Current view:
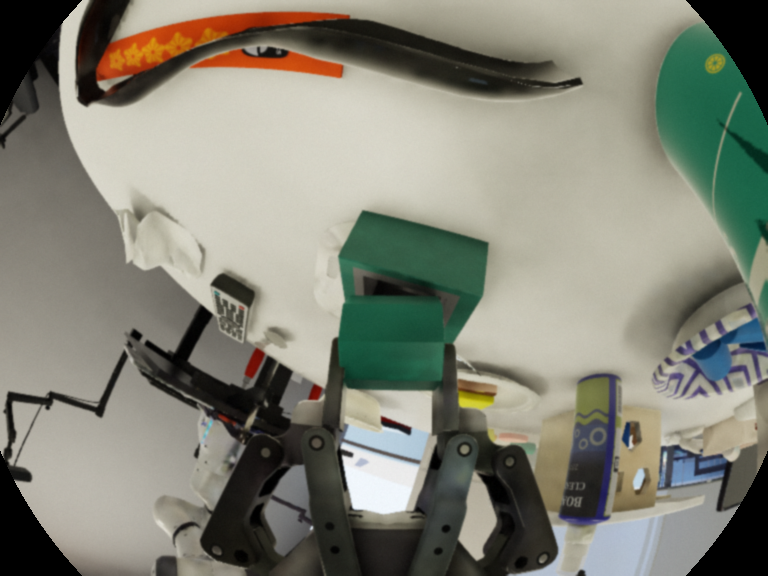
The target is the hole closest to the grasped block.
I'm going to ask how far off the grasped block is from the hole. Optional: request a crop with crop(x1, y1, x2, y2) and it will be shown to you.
crop(250, 200, 470, 420)
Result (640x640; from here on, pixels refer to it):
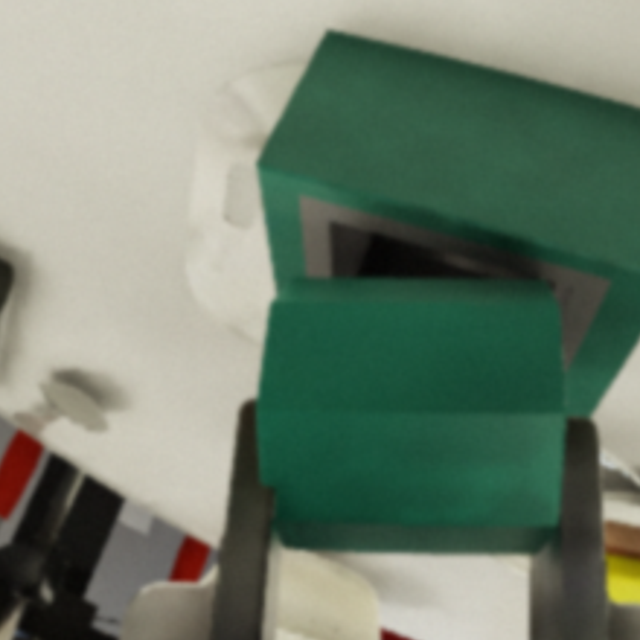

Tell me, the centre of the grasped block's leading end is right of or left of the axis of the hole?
Left

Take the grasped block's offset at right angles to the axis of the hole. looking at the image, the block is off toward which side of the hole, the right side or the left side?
the left side

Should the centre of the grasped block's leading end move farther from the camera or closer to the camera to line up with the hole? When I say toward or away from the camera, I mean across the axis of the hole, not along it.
Farther

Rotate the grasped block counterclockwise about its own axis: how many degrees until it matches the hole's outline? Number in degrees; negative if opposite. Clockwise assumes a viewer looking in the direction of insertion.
-5

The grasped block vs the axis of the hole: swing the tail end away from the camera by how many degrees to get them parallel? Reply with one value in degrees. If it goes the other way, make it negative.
3

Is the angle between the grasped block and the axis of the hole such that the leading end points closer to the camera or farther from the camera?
Farther

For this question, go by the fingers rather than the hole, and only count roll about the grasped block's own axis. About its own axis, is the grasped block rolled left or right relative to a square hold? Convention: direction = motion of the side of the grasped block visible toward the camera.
Left
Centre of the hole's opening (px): (440, 314)
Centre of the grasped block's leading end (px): (419, 305)
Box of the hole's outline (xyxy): [329, 220, 574, 390]
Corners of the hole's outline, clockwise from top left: (329, 220), (574, 287), (529, 390), (334, 334)
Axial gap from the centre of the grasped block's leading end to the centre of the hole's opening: 5.8 mm
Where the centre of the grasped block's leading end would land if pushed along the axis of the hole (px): (429, 276)
